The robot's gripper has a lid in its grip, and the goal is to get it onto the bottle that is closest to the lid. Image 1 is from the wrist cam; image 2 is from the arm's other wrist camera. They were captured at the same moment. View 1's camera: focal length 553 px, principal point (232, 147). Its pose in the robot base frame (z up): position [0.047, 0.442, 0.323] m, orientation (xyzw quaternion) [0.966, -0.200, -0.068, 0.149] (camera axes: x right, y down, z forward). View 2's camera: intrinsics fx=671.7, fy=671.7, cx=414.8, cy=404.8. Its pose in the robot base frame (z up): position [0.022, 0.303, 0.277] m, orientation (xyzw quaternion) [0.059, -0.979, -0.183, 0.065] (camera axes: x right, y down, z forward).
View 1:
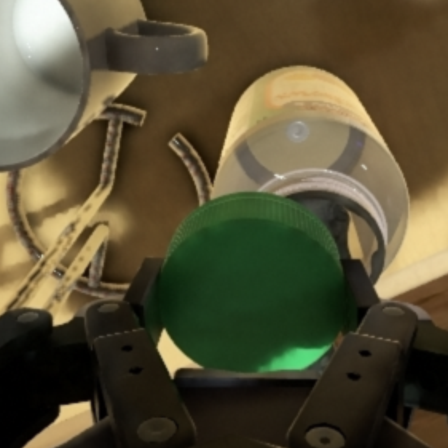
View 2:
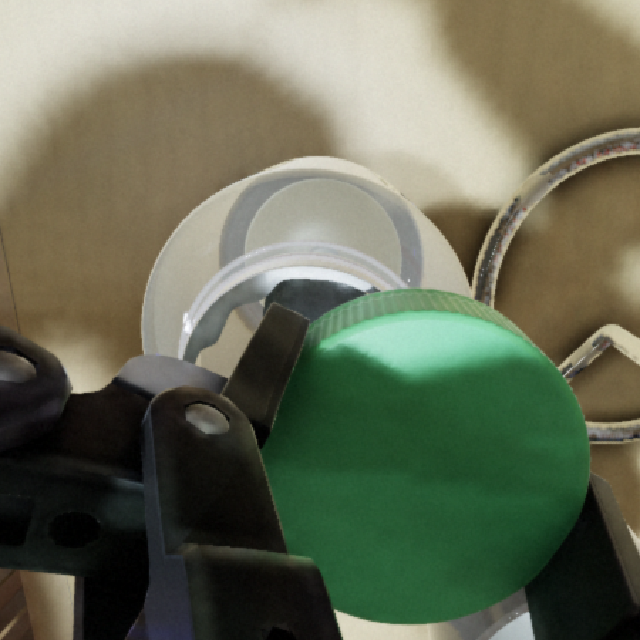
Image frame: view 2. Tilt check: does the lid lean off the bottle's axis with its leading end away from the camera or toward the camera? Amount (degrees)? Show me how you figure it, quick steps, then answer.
If it were straight, the lid would be seen about 25° from end-on
It's seen about 24° from end-on
Its back end leans 25 - 24 = 1° toward the camera, so its leading end points away from the camera
Answer: 1° away
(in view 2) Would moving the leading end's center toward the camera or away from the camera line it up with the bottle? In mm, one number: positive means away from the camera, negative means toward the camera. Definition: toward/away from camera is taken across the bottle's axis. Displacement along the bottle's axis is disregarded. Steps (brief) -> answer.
View 2: leading end at (411, 439), bottle at (308, 391)
View 1: leading end at (252, 271), bottle at (313, 255)
Let g be the gap along the axis, d the offset away from view 2's camera, and s the offset to the right in view 2
s ≈ 19.0 mm
In view 2 it looks 7.0 mm out along the axis: 0.35 g + 0.92 d - 0.19 s = 7.0
In view 1 it looks 3.0 mm out along the axis: 0.49 g - 0.79 d + 0.37 s = 3.0
Solving: g = 6.4 mm, d = 9.1 mm
Answer: -9.1
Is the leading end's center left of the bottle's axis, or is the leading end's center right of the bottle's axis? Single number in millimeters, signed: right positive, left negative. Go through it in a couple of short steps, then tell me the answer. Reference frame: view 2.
Leading end at (411, 439), bottle at (308, 391)
Gap along the axis ≈ 6.4 mm
Pushed straight on, it lands at (408, 426)
Its miss has a component of 96.1 px right
Scale that way ≈ 5.06 px/mm
Offset = 96.1 / 5.06 = 19.0 mm
Answer: +19.0
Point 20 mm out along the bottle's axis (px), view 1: (318, 287)
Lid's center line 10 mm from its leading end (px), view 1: (251, 288)
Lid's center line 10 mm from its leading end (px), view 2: (416, 461)
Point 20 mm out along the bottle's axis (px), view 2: (304, 432)
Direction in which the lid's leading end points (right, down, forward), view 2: [-0.10, -0.35, 0.93]
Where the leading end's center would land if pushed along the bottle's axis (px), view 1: (253, 261)
